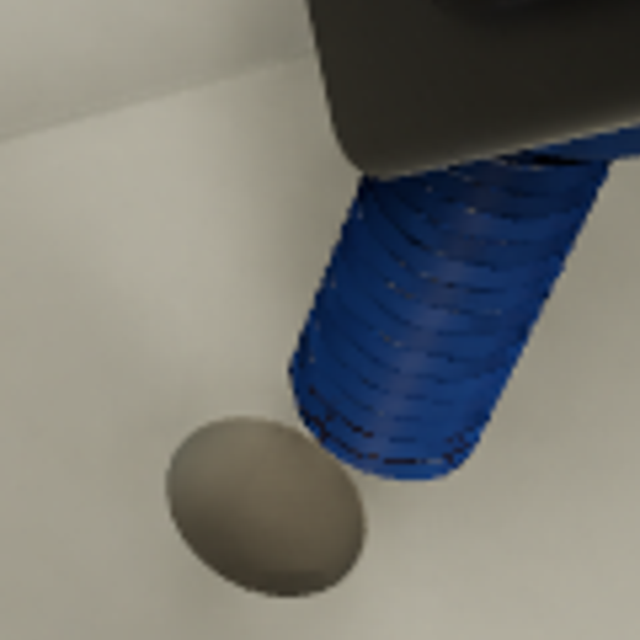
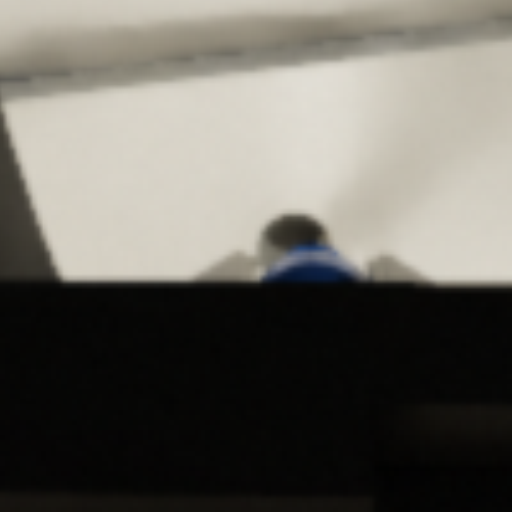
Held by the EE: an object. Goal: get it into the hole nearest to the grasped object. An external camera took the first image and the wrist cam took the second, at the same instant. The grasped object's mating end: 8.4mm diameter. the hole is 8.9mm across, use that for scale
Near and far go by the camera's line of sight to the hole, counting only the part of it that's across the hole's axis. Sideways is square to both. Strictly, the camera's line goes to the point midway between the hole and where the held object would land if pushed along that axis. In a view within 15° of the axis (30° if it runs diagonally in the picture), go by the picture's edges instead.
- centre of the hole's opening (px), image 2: x=294, y=250
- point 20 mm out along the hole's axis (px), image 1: x=438, y=235
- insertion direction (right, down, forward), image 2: [0.00, -0.19, 0.98]

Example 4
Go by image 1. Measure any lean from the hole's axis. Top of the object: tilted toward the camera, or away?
Away

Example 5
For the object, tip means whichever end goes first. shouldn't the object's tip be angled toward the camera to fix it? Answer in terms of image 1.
no
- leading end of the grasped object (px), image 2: x=312, y=277
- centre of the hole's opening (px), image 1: x=267, y=503
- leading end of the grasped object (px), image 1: x=382, y=403
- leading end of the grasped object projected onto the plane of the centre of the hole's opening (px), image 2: x=311, y=255
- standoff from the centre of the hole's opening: 8 mm

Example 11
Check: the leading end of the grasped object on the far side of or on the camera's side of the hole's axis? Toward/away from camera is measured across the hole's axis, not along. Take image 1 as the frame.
far side

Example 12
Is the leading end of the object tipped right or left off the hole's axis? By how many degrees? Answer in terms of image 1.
7° right

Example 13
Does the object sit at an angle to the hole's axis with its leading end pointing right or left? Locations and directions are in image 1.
right
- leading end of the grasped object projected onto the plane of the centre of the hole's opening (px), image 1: x=313, y=507

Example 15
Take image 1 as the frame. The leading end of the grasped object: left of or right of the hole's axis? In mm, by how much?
2 mm right

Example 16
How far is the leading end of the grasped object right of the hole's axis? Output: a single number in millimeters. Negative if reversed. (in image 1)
2
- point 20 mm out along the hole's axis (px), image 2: x=296, y=305
